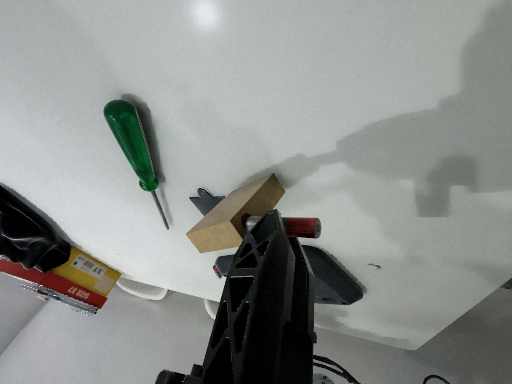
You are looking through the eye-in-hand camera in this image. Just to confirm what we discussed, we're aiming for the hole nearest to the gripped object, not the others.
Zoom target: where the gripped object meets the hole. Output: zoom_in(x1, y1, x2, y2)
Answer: zoom_in(220, 180, 330, 290)
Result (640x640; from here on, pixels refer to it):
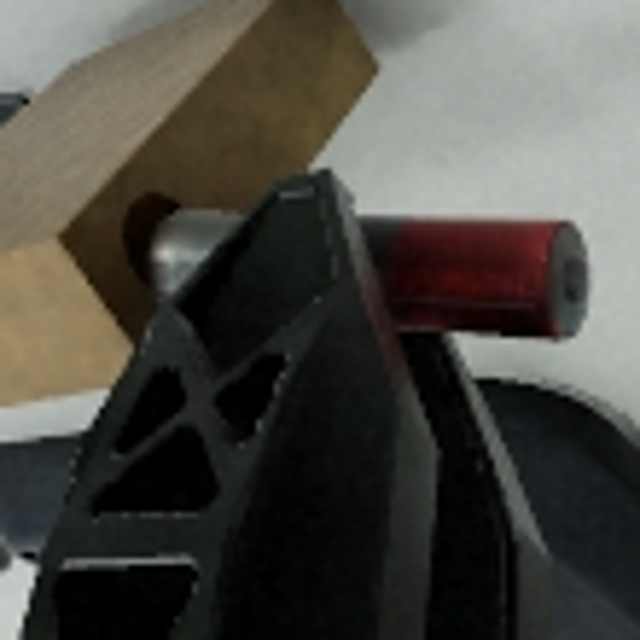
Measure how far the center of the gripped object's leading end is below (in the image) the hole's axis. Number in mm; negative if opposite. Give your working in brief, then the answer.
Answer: Leading end at [173, 261], hole at [160, 241]
Gap along the axis ≈ 4.1 mm
Pushed straight in, it lands at [147, 268]
Its miss has a component of 22.9 px down in the image
Scale that way ≈ 9.36 px/mm
Offset = 22.9 / 9.36 = 2.4 mm
=> 2.4
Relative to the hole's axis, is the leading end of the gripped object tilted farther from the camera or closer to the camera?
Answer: closer
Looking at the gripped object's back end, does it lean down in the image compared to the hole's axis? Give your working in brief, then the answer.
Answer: Leading end at [173, 261]
30 mm back along its center line: [429, 273]
If it were straight, that would be at [404, 202]
The difference has a component of 76.1 px down in the image
At about 11.27 px/mm, that's 76.1 / 11.27 = 6.8 mm
Its back end leans asin(6.8 / 30) = 13° that way, so its leading end points up in the image
=> yes
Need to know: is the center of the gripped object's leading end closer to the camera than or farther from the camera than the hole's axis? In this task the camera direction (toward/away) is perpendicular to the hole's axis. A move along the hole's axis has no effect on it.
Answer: closer
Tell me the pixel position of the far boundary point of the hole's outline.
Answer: [194, 232]
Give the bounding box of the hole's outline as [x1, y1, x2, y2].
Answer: [123, 192, 196, 291]
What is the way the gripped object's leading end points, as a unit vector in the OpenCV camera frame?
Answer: [-0.79, 0.06, 0.61]
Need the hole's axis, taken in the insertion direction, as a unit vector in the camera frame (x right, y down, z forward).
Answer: [-0.71, 0.27, 0.65]
